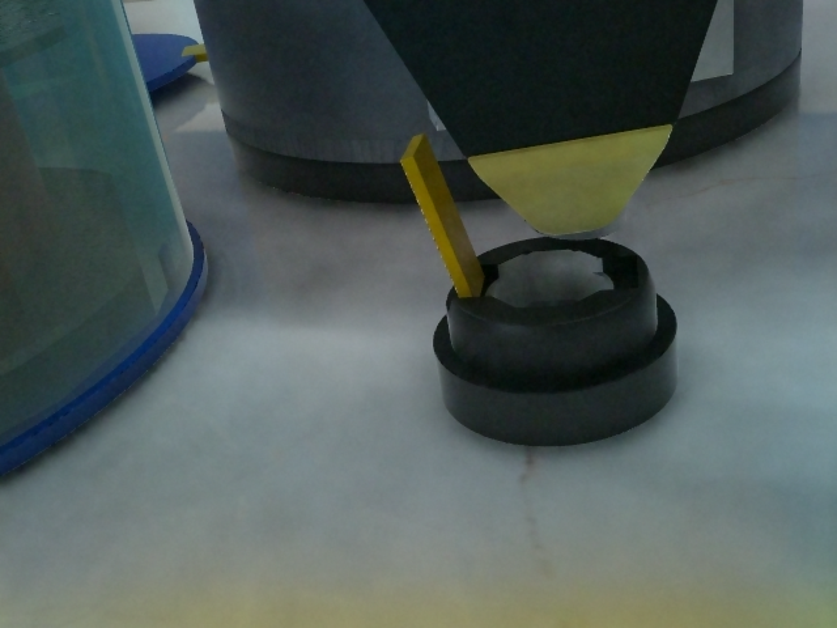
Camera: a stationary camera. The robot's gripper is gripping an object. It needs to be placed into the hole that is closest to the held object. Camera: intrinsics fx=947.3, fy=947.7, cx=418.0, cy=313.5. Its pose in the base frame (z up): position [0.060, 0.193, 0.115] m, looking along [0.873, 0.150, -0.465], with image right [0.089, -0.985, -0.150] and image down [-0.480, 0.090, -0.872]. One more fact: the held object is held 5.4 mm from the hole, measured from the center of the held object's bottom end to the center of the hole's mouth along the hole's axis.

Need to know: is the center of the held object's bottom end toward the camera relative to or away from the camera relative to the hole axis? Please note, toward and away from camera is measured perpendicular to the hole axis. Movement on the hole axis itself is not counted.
Away
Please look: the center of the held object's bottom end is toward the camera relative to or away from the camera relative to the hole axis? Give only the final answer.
Away
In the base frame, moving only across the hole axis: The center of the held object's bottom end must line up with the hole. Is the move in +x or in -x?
-x
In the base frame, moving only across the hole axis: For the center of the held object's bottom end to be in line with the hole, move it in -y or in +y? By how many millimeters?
5 mm +y
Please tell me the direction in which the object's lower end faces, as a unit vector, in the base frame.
[0.01, 0.10, -1.00]
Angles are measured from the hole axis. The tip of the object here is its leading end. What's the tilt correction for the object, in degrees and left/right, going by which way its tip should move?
5° right
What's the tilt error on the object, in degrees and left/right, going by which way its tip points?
5° left
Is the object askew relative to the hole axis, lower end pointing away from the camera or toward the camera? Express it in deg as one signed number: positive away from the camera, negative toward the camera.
0
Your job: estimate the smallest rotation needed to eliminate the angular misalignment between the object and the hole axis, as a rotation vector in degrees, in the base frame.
[-5, 0, 0]
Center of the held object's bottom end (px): [575, 219]
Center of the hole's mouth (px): [556, 275]
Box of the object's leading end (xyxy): [525, 200, 626, 240]
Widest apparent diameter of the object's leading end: 101 px
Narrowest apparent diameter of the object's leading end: 40 px
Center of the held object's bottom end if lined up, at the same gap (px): [554, 252]
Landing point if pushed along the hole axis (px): [576, 241]
